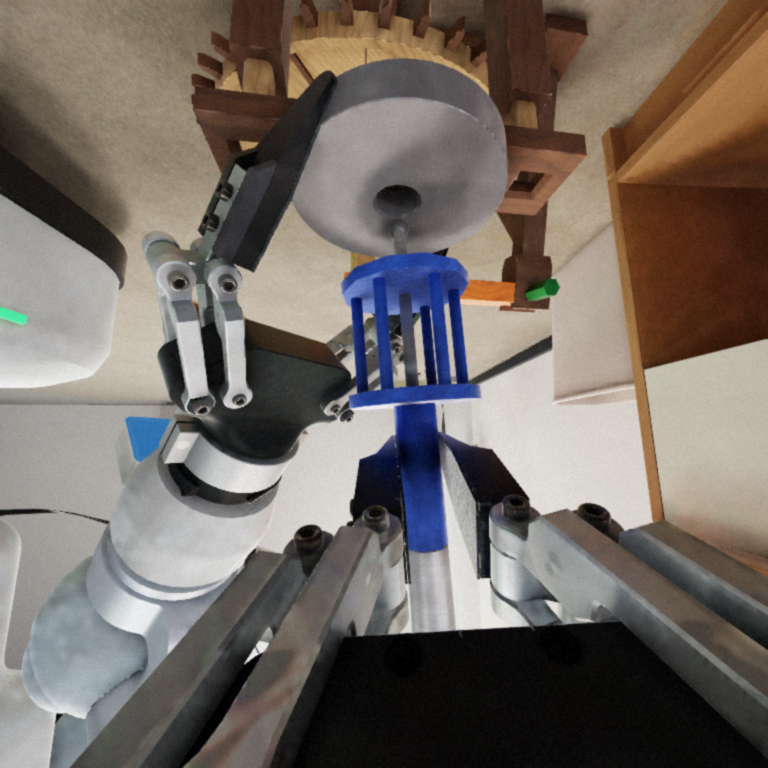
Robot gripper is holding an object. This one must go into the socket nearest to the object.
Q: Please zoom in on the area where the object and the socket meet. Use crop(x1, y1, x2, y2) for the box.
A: crop(310, 130, 450, 270)
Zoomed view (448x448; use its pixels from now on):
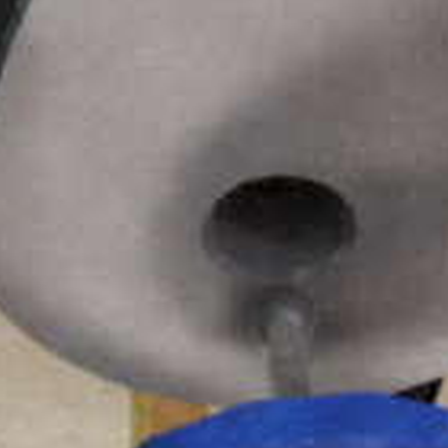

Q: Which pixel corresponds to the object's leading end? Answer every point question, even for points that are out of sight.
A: (282, 289)

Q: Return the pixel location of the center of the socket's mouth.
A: (279, 233)

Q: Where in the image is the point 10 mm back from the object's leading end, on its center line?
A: (288, 362)

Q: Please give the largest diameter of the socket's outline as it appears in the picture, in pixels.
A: 145

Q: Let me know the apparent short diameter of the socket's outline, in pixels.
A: 101

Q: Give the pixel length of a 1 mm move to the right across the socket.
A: 8.3

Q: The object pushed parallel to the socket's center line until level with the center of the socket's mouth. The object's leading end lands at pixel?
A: (282, 284)

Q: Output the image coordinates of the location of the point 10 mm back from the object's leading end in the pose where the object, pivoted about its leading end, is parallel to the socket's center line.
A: (282, 360)

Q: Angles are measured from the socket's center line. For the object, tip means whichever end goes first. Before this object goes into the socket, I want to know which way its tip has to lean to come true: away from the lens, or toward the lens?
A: Away from the lens

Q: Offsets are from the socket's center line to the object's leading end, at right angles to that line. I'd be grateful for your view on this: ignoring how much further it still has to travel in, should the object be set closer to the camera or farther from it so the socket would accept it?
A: closer

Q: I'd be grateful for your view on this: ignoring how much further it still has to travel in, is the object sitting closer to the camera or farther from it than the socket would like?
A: farther

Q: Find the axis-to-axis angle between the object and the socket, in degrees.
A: 5
